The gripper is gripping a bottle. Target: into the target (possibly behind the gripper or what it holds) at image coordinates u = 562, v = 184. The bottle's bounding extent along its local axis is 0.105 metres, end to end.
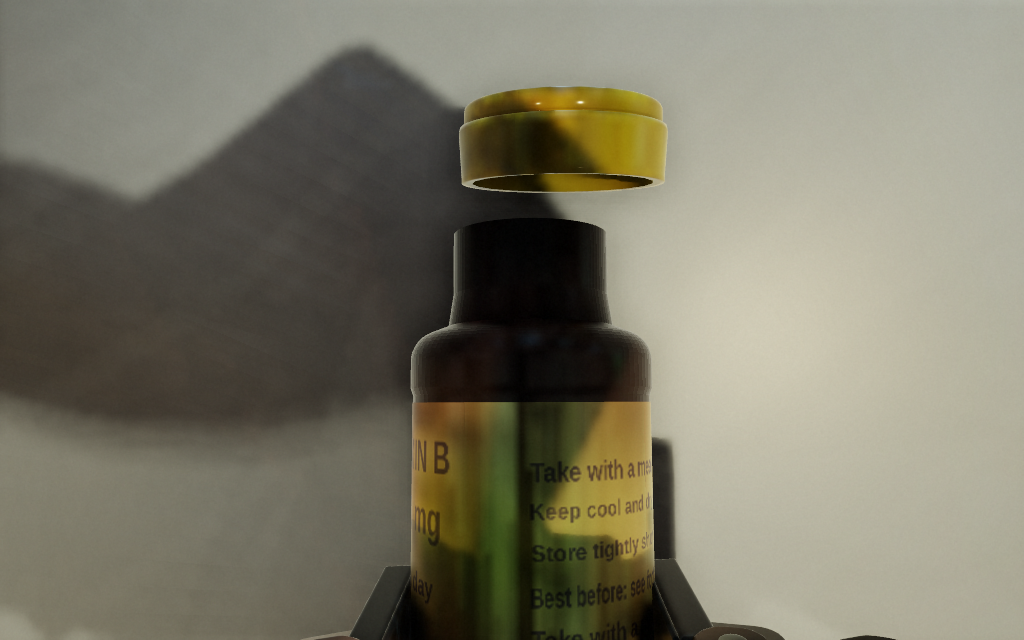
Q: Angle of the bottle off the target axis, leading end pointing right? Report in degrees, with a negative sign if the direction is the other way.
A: -1

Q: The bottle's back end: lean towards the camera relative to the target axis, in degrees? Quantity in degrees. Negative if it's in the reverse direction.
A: 11

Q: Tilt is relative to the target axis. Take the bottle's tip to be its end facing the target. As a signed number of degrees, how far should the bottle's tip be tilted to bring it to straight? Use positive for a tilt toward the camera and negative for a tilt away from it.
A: +11°

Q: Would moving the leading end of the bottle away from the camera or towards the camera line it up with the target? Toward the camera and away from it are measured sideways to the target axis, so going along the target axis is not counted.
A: Towards

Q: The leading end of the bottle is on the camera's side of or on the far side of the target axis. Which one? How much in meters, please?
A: Far side, 0.0062 m

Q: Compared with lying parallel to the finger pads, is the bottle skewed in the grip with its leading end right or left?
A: Right
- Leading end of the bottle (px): [530, 236]
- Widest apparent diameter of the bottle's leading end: 152 px
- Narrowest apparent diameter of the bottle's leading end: 34 px
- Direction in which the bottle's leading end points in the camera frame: [0.00, -0.99, 0.11]

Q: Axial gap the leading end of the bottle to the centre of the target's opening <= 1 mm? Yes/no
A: No
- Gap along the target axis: 0.0103 m
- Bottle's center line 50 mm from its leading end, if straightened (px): [530, 467]
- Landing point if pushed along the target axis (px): [529, 187]
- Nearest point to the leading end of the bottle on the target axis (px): [562, 235]
